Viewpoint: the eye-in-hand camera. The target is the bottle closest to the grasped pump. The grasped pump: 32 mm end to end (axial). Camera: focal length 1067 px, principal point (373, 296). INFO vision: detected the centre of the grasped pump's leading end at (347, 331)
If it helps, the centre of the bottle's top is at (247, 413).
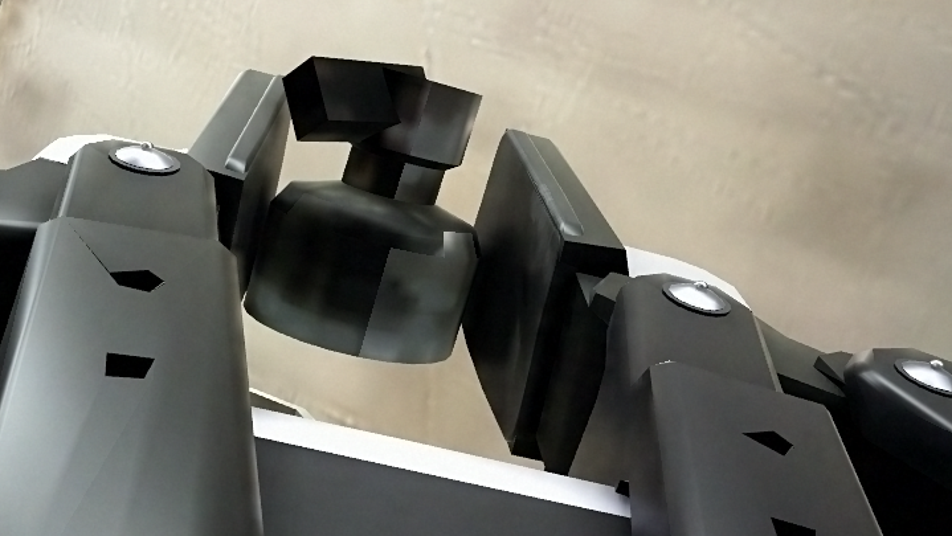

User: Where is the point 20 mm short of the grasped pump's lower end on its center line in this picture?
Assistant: (396, 166)

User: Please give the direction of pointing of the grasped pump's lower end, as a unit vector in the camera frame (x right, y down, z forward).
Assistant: [-0.28, 0.94, 0.18]

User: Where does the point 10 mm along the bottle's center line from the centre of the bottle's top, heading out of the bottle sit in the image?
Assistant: (268, 335)

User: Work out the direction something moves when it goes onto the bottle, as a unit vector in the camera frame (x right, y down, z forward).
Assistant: [-0.27, 0.94, 0.20]

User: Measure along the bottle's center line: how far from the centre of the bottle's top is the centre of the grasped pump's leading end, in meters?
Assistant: 0.0130 m

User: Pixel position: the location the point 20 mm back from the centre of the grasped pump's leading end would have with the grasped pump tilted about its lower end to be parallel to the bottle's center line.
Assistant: (395, 166)

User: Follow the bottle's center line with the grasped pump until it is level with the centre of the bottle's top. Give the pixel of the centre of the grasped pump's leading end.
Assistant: (318, 432)

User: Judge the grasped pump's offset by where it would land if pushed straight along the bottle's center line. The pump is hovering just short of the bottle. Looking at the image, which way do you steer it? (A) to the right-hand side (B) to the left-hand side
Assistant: B

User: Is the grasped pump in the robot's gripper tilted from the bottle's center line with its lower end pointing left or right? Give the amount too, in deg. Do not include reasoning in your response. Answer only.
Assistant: 0.4° left
